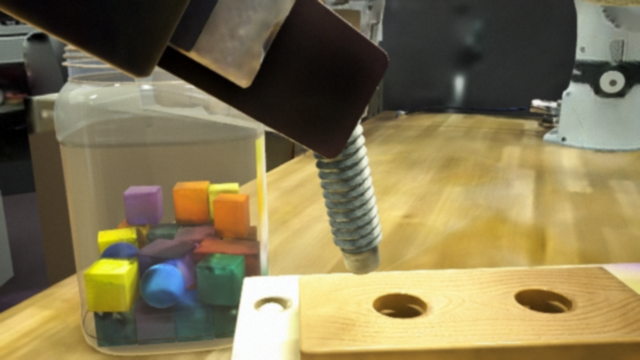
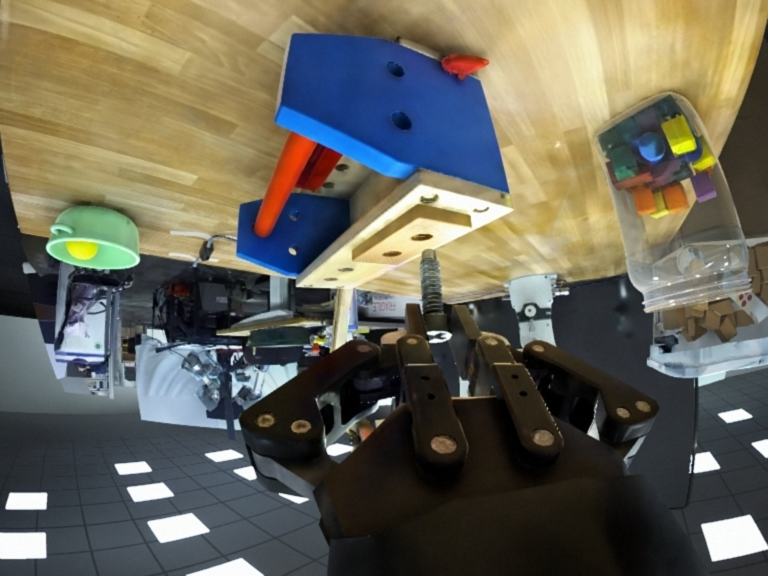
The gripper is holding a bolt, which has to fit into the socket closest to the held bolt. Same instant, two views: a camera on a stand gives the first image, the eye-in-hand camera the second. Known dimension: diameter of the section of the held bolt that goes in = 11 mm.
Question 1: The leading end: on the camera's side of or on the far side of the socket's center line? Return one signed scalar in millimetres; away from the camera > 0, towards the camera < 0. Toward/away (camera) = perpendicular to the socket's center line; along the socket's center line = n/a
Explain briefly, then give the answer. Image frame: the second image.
The second image: leading end at (428, 252), socket at (422, 237)
The first image: leading end at (363, 265), socket at (399, 304)
Let g be the gap along the axis, d the offset away from the second image's camera, and s the offset to the right in the second image
s ≈ 2.9 mm
In the second image it looks 8.6 mm out along the axis: 0.95 g + 0.32 d = 8.6
In the first image it looks -8.7 mm across the axis (right is positive): 0.66 d - 0.75 s = -8.7
Solving: g = 12.4 mm, d = -9.9 mm
Final answer: -9.9
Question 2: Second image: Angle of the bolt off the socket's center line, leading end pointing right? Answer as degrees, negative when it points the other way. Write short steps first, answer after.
Leading end at (428, 252)
50 mm back along its center line: (434, 335)
If it were straight, that would be at (436, 339)
The difference has a component of 1.7 px left
At about 1.88 px/mm, that's 1.7 / 1.88 = 0.9 mm
Its tail end leans asin(0.9 / 50) = 1° that way, so its leading end points right
Final answer: 1
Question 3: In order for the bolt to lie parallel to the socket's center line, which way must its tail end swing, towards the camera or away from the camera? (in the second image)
away
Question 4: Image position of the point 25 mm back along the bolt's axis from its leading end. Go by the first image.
(344, 171)
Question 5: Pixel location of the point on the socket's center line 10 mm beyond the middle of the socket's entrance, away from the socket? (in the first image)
(400, 267)
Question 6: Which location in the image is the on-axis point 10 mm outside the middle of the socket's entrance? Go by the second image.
(423, 253)
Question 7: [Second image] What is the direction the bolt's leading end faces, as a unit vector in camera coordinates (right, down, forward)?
[0.00, -0.90, 0.44]
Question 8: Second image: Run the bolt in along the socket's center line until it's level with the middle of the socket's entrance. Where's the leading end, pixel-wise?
(426, 231)
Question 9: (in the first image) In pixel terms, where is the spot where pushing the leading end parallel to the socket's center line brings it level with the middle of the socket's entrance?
(363, 313)
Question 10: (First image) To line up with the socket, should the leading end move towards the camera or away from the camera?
away
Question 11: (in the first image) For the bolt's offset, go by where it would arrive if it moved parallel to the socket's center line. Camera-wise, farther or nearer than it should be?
Nearer
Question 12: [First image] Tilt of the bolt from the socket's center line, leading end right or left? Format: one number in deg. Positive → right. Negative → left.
10
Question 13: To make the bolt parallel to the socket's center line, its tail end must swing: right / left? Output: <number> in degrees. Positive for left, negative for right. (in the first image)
-10
